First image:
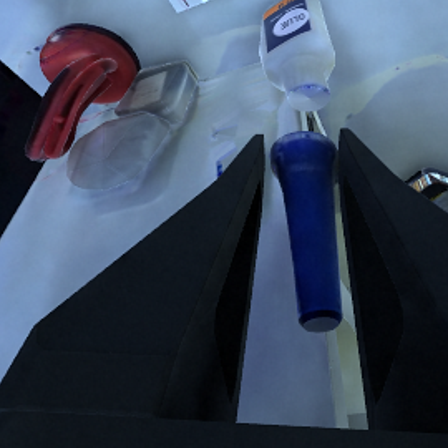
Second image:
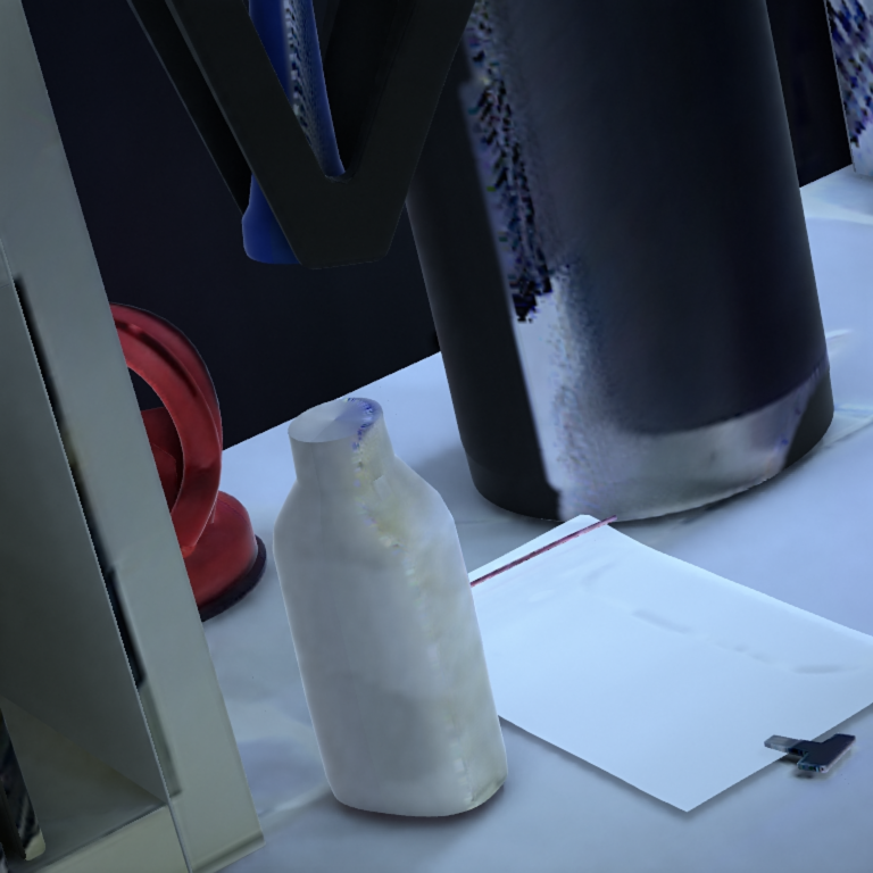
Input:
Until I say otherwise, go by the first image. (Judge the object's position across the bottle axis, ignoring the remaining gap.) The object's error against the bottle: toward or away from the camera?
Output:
Toward

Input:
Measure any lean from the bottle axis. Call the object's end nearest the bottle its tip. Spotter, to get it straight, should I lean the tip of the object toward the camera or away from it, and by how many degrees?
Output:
Toward the camera, 5.8°

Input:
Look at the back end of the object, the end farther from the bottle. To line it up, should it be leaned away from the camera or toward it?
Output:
Away

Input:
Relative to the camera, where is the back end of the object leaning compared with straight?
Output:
Toward the camera

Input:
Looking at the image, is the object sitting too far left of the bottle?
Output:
Yes
